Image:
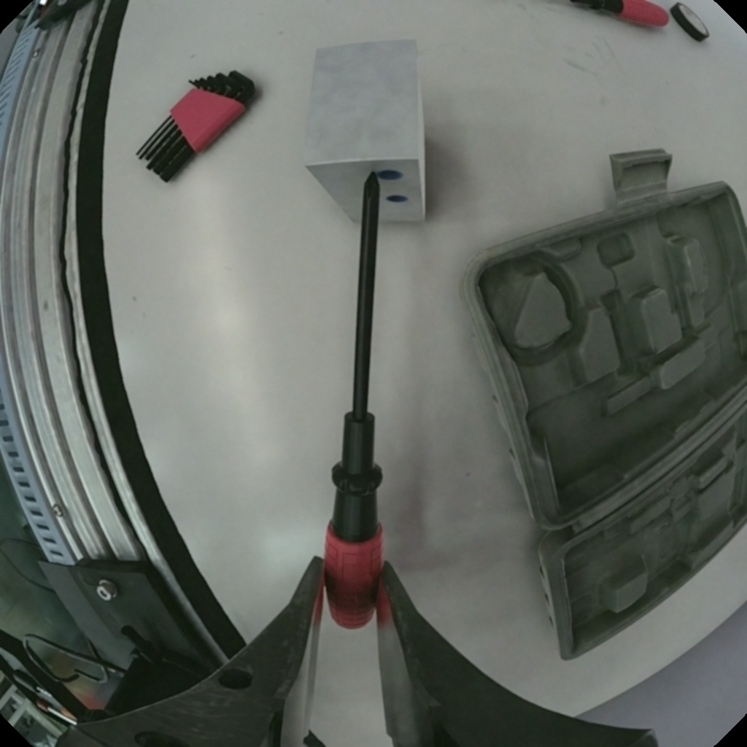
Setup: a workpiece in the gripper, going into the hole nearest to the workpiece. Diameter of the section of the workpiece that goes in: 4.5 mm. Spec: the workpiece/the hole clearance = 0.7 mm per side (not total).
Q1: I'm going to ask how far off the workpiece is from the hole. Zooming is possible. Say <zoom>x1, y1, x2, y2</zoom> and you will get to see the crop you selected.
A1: <zoom>320, 140, 440, 260</zoom>
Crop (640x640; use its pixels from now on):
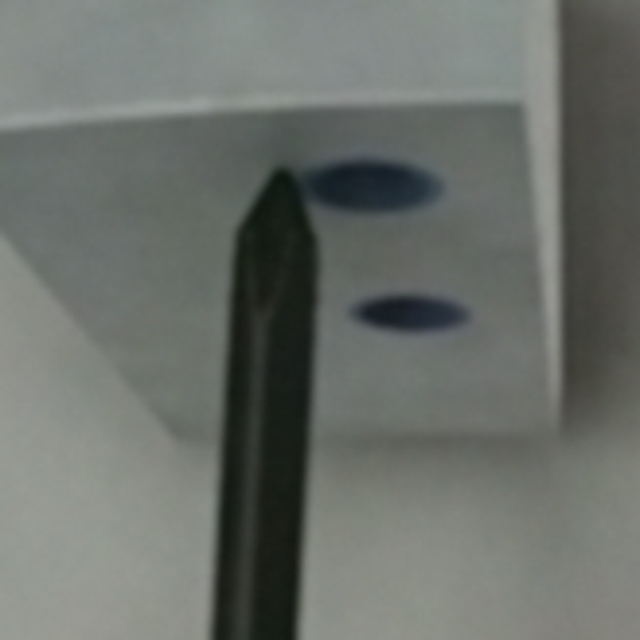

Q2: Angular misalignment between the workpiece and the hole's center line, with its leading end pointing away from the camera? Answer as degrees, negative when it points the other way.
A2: -8

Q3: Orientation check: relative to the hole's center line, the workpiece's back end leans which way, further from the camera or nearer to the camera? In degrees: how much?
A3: 8° further

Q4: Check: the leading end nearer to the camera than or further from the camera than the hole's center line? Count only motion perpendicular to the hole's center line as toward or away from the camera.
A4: nearer

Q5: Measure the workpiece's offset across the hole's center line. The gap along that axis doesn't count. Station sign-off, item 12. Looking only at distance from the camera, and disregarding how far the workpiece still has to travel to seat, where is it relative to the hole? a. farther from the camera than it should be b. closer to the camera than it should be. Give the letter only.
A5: b

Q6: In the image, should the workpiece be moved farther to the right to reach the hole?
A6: Yes

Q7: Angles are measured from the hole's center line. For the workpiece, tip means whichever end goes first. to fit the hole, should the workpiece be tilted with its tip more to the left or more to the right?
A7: left

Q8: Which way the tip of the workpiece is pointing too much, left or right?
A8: It points too much to the right.
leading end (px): (282, 168)
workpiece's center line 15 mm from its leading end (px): (264, 463)
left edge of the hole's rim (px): (309, 185)
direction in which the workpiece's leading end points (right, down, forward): [0.06, -0.96, -0.29]
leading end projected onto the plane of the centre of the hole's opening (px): (282, 165)
